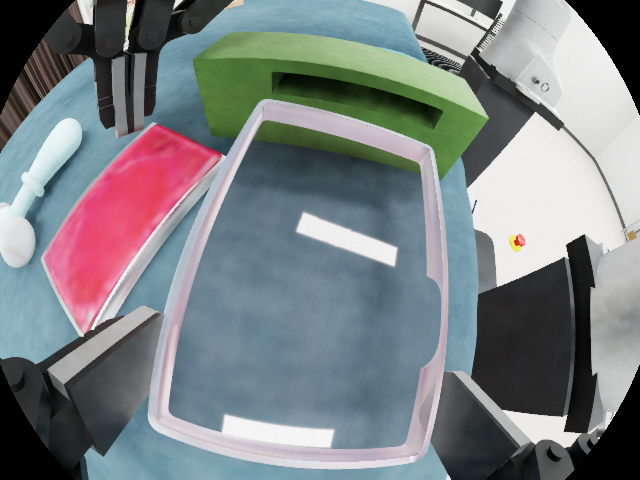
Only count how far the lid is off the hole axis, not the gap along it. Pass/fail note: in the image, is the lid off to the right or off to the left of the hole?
Off to the left
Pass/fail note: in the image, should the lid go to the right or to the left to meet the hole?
To the right
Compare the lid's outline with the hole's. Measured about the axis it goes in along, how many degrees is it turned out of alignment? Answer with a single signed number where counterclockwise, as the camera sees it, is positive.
-4 degrees
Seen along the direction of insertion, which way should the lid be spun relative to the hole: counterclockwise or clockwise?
It should be spun counterclockwise.
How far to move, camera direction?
9.4 mm toward the camera.
